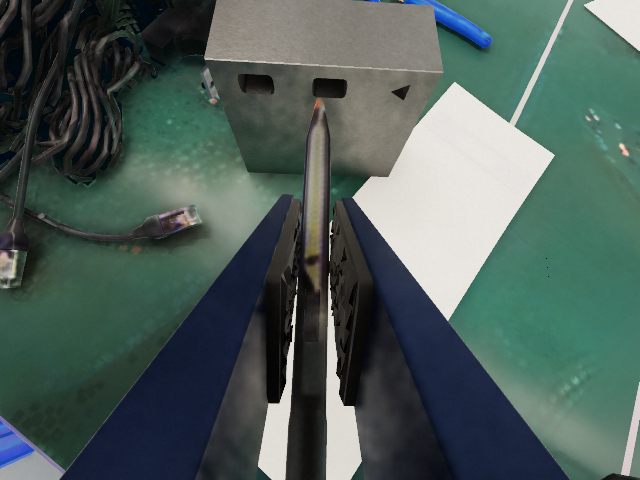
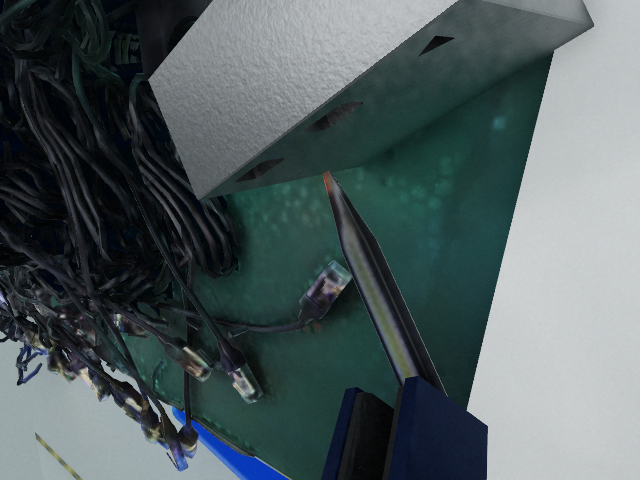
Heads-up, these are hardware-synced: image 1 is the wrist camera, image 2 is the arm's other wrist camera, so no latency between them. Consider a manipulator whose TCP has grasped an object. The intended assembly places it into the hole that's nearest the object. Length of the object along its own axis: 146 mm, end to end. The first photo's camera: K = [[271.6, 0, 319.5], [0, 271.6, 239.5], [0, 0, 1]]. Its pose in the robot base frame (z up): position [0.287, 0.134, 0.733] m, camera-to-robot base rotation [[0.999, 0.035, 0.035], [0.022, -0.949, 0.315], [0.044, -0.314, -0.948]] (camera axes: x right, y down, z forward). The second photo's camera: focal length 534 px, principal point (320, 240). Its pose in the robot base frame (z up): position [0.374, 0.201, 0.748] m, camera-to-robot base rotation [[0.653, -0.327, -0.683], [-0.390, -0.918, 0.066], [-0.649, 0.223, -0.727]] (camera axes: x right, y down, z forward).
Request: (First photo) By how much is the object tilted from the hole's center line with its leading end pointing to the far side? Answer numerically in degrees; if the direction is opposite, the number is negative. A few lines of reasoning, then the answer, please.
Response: If it were straight, the object would be seen about 44° from end-on
It's seen about 46° from end-on
Its rear end leans 46 - 44 = 2° to the far side, so its leading end points to the near side
So: -2
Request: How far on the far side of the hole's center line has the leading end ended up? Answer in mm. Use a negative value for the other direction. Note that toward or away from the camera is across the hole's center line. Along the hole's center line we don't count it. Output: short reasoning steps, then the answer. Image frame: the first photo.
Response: The first photo: leading end at (320, 99), hole at (329, 88)
The second photo: leading end at (326, 172), hole at (333, 117)
Let g be the gap along the axis, d the offset away from the first photo's camera, and s the offset to the right in the first photo
s ≈ -4.0 mm
In the first photo it looks 3.8 mm out along the axis: 0.67 g + 0.74 d + 0.02 s = 3.8
In the second photo it looks 11.6 mm out along the axis: 0.97 g + 0.2 d - 0.16 s = 11.6
Solving: g = 12.6 mm, d = -6.1 mm
So: -6.1
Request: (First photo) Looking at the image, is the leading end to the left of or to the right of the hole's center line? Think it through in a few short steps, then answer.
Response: Leading end at (320, 99), hole at (329, 88)
Gap along the axis ≈ 12.6 mm
Pushed straight in, it lands at (320, 76)
Its miss has a component of 9.1 px left
Scale that way ≈ 2.26 px/mm
Offset = 9.1 / 2.26 = 4.0 mm
So: Left
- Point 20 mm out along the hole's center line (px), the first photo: (328, 124)
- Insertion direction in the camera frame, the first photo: [0.02, -0.95, 0.32]
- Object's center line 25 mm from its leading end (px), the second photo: (366, 262)
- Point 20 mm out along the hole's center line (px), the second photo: (363, 188)
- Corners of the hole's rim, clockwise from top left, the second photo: (300, 133), (341, 103), (366, 101), (326, 130)
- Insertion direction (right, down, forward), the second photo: [-0.39, -0.92, 0.06]
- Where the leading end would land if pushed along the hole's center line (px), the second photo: (306, 126)
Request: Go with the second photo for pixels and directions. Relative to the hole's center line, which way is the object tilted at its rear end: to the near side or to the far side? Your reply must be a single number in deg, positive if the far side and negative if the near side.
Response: +1
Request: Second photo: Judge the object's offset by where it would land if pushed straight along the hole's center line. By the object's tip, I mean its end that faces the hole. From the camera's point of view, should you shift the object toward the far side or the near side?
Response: The far side
